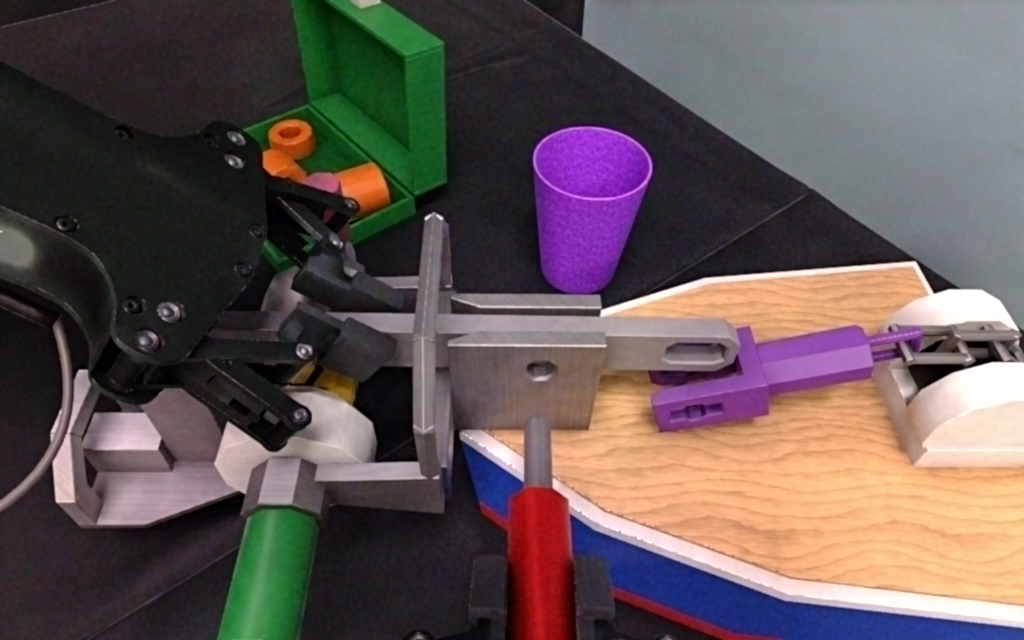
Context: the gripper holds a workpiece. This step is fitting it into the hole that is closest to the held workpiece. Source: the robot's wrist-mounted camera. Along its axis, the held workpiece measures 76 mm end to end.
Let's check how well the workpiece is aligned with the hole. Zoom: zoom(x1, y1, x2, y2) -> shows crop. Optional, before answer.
zoom(420, 320, 630, 530)
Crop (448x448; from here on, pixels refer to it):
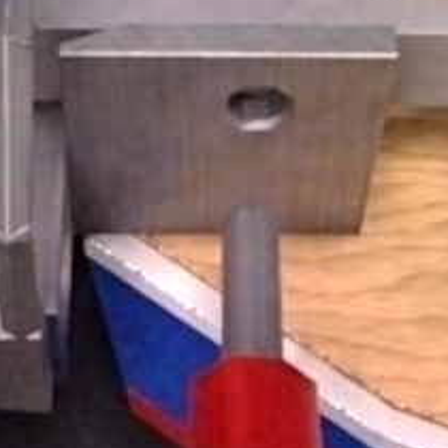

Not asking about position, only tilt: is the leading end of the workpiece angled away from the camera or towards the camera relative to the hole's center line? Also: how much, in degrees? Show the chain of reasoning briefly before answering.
If it were straight, the workpiece would be seen about 58° from end-on
It's seen about 46° from end-on
Its tail end leans 58 - 46 = 12° towards the camera, so its leading end points away from the camera
=> away, 12°

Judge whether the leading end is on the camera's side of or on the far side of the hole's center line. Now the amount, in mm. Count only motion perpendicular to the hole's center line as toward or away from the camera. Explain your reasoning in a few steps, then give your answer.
Leading end at (249, 204), hole at (258, 107)
Gap along the axis ≈ 17.4 mm
Pushed straight in, it lands at (246, 107)
Its miss has a component of 0.7 px towards the camera
Scale that way ≈ 3.8 px/mm
Offset = 0.7 / 3.8 = 0.2 mm
=> camera's side, 0.2 mm

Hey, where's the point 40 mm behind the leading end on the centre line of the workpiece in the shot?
(253, 439)

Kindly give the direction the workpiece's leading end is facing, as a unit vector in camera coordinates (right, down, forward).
[0.02, -0.62, 0.78]

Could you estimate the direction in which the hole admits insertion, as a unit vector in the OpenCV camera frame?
[-0.01, -0.77, 0.64]

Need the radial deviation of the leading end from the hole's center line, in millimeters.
1.9 mm
